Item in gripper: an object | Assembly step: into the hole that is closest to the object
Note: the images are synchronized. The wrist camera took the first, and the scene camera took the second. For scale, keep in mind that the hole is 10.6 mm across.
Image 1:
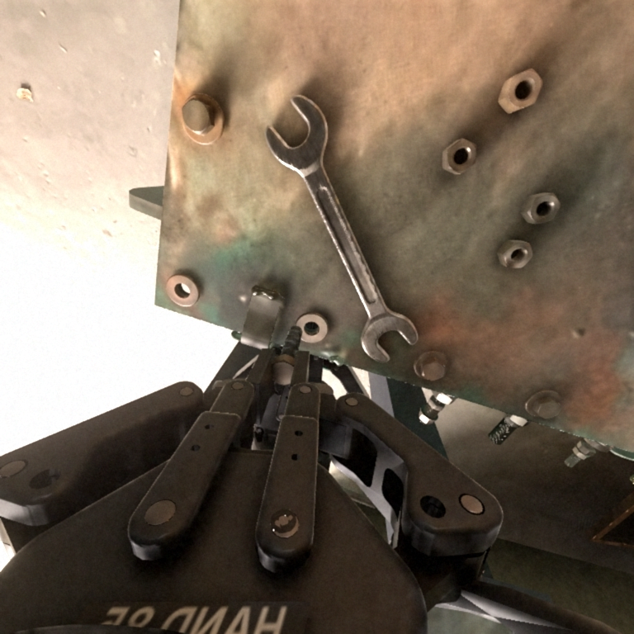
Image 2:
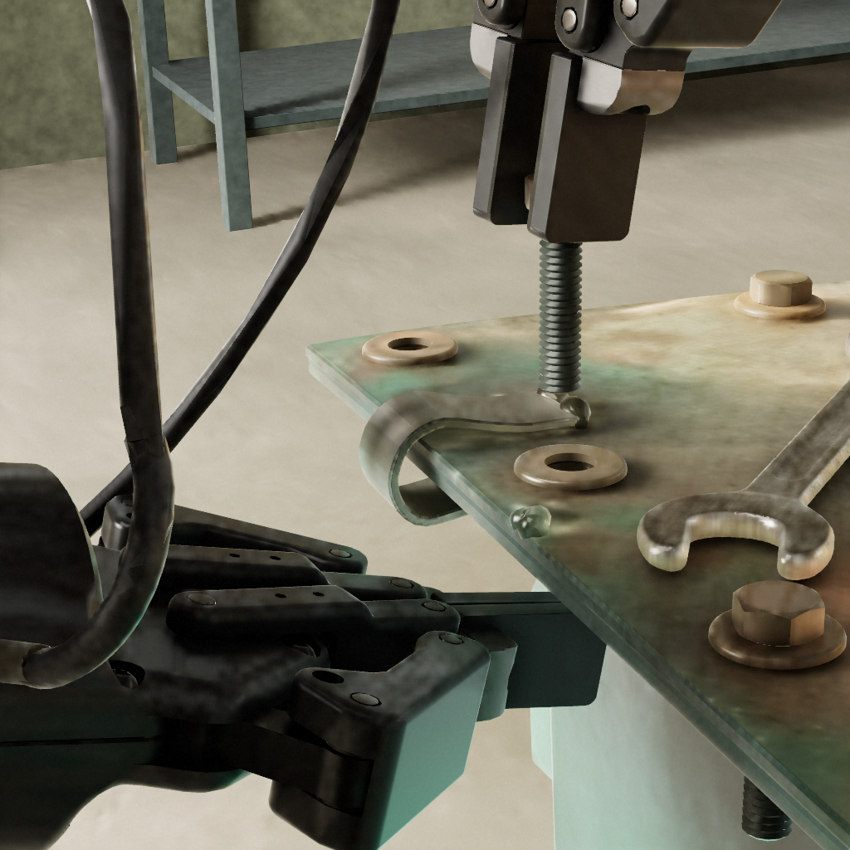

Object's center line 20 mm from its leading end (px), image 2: [560, 299]
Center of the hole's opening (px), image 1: [311, 328]
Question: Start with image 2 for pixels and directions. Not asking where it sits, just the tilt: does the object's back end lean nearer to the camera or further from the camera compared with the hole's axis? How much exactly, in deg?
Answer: 1° nearer
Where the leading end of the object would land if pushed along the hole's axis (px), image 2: [558, 446]
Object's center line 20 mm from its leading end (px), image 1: [291, 346]
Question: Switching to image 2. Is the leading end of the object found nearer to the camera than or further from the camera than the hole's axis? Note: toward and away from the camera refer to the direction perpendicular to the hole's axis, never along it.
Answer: Further
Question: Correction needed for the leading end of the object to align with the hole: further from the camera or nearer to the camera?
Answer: Nearer
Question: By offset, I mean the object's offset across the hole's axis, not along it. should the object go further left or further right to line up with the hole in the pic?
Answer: further right
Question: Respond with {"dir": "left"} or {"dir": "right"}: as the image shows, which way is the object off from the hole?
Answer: {"dir": "left"}
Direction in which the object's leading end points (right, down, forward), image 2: [0.01, 0.94, 0.35]
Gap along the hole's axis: 13 mm
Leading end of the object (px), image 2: [559, 388]
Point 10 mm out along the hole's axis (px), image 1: [310, 335]
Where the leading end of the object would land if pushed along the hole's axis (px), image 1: [298, 322]
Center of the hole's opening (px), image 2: [570, 462]
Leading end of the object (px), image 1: [295, 331]
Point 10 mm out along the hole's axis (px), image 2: [571, 417]
